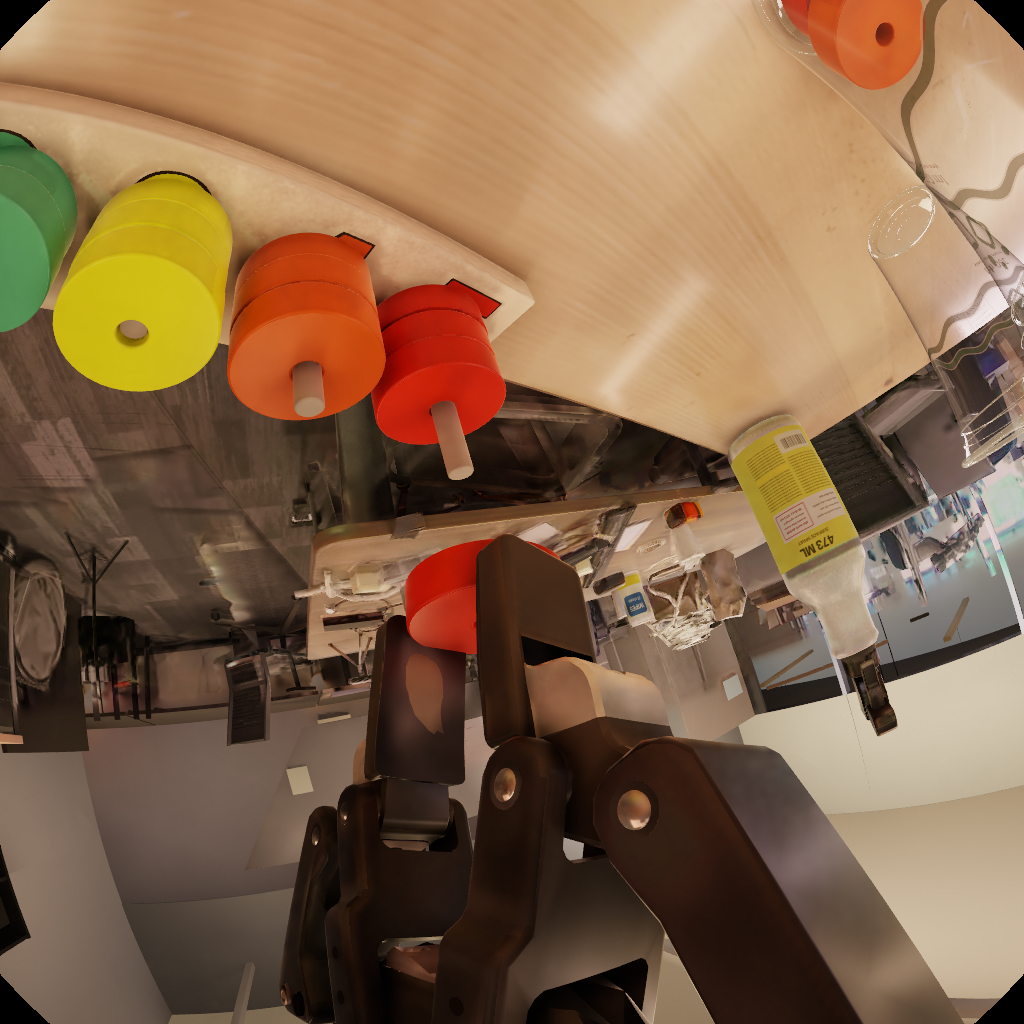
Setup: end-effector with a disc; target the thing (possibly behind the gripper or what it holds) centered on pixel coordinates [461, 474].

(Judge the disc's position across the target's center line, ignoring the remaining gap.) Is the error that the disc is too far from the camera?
No

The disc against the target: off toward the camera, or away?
toward the camera

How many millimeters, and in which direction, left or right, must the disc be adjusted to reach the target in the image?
1.8 mm, right

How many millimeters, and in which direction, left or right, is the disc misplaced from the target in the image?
1.8 mm, left

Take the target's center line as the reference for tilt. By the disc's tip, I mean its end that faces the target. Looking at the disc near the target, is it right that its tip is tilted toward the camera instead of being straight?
No

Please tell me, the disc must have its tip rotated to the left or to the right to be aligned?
To the left.

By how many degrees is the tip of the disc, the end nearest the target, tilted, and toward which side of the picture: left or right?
7° to the right
